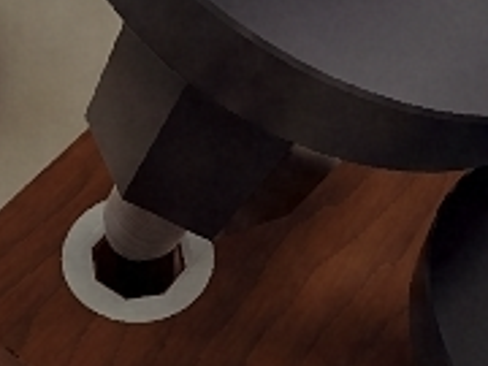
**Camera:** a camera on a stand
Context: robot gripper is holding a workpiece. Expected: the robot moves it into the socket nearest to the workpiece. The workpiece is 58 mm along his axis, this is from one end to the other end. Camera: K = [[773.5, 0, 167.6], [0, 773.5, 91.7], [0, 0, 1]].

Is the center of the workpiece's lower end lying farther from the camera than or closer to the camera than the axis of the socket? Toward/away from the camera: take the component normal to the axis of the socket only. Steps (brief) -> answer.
Leading end at [134, 233], socket at [138, 253]
Gap along the axis ≈ 6.8 mm
Pushed straight in, it lands at [134, 265]
Its miss has a component of 11.4 px closer to the camera
Scale that way ≈ 6.43 px/mm
Offset = 11.4 / 6.43 = 1.8 mm
Answer: Closer
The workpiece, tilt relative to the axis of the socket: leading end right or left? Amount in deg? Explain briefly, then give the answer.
Leading end at [134, 233]
30 mm back along its center line: [221, 99]
If it were straight, that would be at [133, 48]
The difference has a component of 86.4 px right
At about 10.4 px/mm, that's 86.4 / 10.4 = 8.3 mm
Its tail end leans asin(8.3 / 30) = 16° that way, so its leading end points left
Answer: 16 deg left
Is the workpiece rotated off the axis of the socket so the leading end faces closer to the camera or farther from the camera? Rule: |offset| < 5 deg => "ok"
Farther
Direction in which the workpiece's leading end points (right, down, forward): [-0.31, 0.56, 0.77]
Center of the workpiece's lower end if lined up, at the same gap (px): [138, 222]
